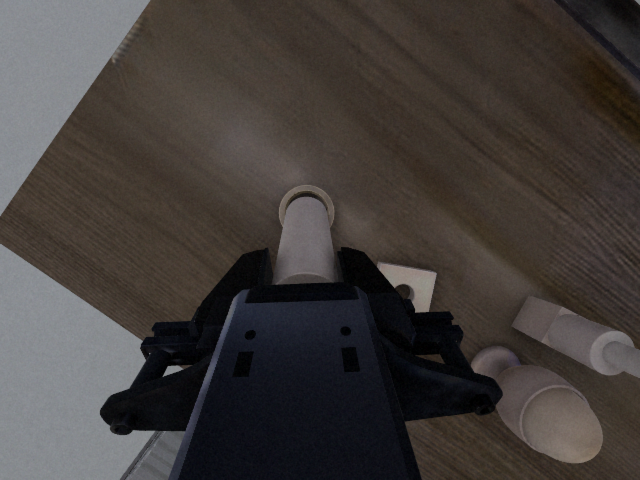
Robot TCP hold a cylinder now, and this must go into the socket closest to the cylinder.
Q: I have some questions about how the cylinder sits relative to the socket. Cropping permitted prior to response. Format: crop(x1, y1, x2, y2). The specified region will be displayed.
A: crop(190, 110, 370, 290)
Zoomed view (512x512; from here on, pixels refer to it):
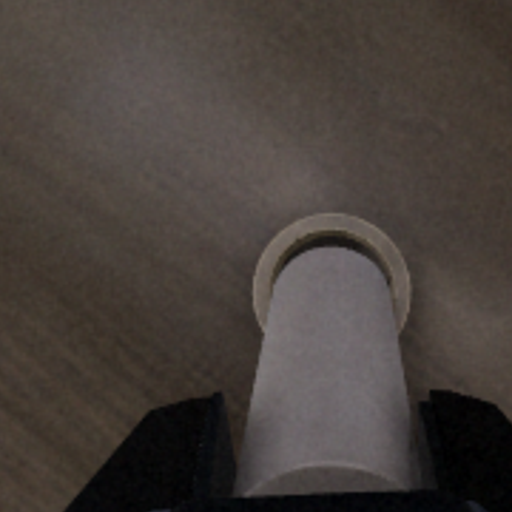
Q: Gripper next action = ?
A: Swing the cylinder's top 23 deg toward the top of the picture, pivoting on its lower end. Move the cylinder 3 mm toward the top of the picture. Then slide it straight in.
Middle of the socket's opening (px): x=332, y=293
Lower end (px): x=331, y=303
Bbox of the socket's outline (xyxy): [268, 229, 395, 356]
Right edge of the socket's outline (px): x=395, y=293
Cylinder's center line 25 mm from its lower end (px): x=331, y=347
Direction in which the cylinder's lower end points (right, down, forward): [-0.04, -0.46, 0.89]
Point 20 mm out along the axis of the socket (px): x=330, y=291
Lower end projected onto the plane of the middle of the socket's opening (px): x=332, y=303
